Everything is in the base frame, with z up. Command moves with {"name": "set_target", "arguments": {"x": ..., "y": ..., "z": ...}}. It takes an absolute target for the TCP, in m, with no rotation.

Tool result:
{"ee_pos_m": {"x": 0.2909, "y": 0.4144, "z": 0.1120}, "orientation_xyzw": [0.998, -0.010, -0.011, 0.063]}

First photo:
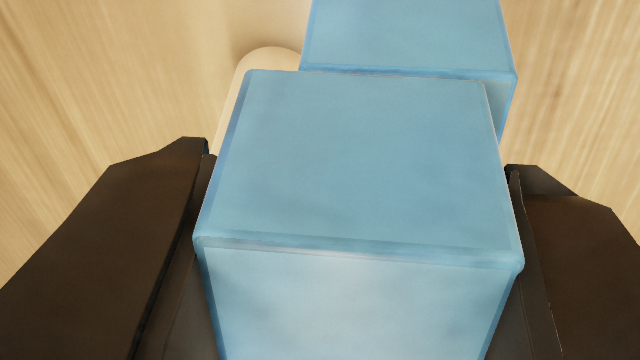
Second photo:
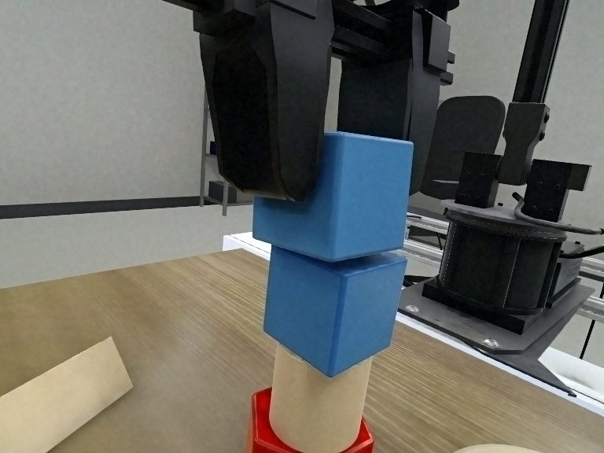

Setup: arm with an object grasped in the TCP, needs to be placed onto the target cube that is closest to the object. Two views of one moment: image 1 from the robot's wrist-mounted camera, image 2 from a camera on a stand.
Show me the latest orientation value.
[0.998, -0.010, -0.011, 0.063]
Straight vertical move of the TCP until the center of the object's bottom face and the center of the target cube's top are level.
{"name": "set_target", "arguments": {"x": 0.2909, "y": 0.4144, "z": 0.1094}}
